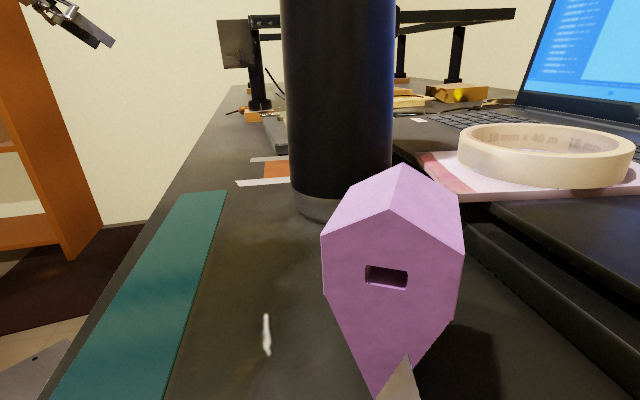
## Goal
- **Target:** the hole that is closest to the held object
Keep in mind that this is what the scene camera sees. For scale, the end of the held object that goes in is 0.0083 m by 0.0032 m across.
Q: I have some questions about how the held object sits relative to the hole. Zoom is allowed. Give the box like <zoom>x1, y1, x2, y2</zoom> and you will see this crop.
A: <zoom>290, 200, 490, 400</zoom>
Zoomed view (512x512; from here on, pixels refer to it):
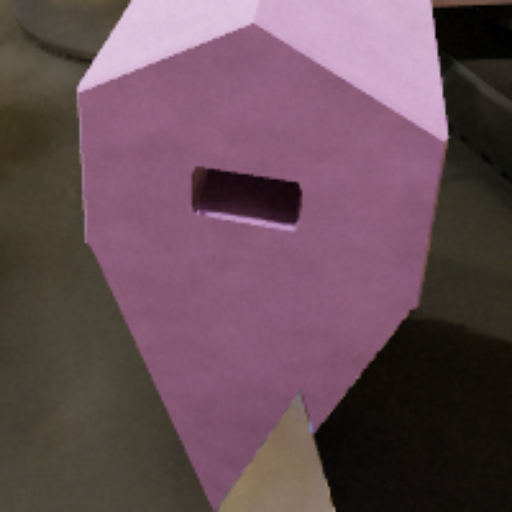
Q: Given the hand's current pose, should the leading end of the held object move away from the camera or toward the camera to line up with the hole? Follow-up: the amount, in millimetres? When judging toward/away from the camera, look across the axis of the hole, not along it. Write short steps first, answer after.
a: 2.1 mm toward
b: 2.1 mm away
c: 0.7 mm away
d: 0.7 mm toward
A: Leading end at (298, 400), hole at (245, 198)
Gap along the axis ≈ 22.7 mm
Pushed straight in, it lands at (317, 220)
Its miss has a component of 5.0 px away from the camera
Scale that way ≈ 7.46 px/mm
Offset = 5.0 / 7.46 = 0.7 mm
=> d
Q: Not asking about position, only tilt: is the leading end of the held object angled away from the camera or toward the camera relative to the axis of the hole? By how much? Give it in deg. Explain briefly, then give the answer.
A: If it were straight, the held object would be seen about 50° from end-on
It's seen about 44° from end-on
Its rear end leans 50 - 44 = 6° toward the camera, so its leading end points away from the camera
=> away, 6°
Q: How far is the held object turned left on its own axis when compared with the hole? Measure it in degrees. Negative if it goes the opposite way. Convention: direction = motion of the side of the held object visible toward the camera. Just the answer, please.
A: -2
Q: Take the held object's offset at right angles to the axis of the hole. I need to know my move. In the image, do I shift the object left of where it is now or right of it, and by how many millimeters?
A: Left of it, 7.6 mm
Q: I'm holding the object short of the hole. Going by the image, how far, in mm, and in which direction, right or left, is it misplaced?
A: 7.6 mm, right
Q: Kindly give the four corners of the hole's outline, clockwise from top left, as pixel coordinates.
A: (191, 165), (303, 183), (298, 232), (191, 213)
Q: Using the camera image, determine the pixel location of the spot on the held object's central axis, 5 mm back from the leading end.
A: (293, 450)
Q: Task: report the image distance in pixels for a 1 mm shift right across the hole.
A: 9.6
